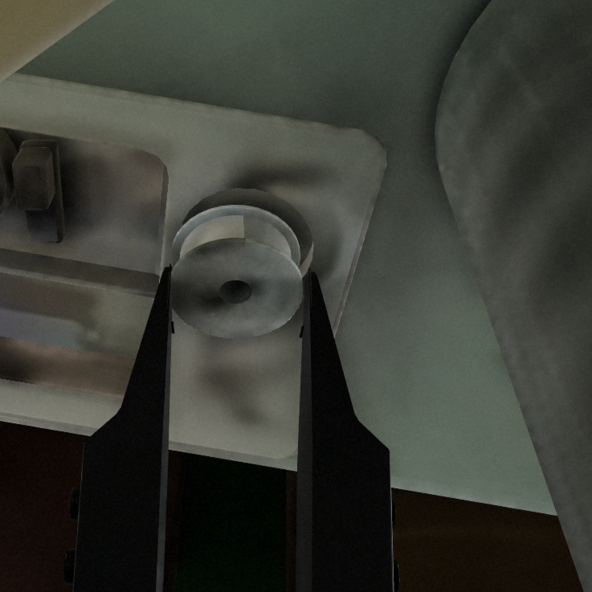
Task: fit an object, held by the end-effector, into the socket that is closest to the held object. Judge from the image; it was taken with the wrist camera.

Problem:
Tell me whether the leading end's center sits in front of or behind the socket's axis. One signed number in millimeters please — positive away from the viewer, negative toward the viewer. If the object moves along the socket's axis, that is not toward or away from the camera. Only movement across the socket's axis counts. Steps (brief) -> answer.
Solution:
Leading end at (235, 255), socket at (244, 248)
Gap along the axis ≈ 3.6 mm
Pushed straight in, it lands at (237, 245)
Its miss has a component of 1.1 px toward the viewer
Scale that way ≈ 4.11 px/mm
Offset = 1.1 / 4.11 = 0.3 mm
=> -0.3

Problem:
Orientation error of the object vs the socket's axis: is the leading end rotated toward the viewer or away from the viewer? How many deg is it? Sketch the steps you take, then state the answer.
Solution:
Leading end at (235, 255)
10 mm back along its center line: (235, 290)
If it were straight, that would be at (230, 285)
The difference has a component of 4.3 px away from the viewer
At about 4.24 px/mm, that's 4.3 / 4.24 = 1.0 mm
Its rear end leans asin(1.0 / 10) = 6° that way, so its leading end points toward the viewer
=> toward, 6°

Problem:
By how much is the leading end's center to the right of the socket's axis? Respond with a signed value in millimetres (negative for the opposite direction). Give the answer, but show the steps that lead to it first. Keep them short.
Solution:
Leading end at (235, 255), socket at (244, 248)
Gap along the axis ≈ 3.6 mm
Pushed straight in, it lands at (237, 245)
Its miss has a component of 8.1 px to the left
Scale that way ≈ 4.93 px/mm
Offset = 8.1 / 4.93 = 1.6 mm
=> -1.6

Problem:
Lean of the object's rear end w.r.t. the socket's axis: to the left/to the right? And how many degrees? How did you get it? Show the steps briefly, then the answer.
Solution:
Leading end at (235, 255)
10 mm back along its center line: (235, 290)
If it were straight, that would be at (230, 285)
The difference has a component of 5.6 px to the right
At about 5.31 px/mm, that's 5.6 / 5.31 = 1.1 mm
Its rear end leans asin(1.1 / 10) = 6° that way, so its leading end points to the left
=> right, 6°

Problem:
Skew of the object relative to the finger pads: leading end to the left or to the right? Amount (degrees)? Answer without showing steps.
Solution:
0°

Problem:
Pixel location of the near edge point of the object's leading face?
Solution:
(243, 204)

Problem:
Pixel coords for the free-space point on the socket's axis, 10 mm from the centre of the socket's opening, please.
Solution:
(240, 276)

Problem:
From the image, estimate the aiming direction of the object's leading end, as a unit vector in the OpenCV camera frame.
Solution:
[0.02, -0.69, 0.72]

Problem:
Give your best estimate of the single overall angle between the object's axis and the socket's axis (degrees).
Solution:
8°
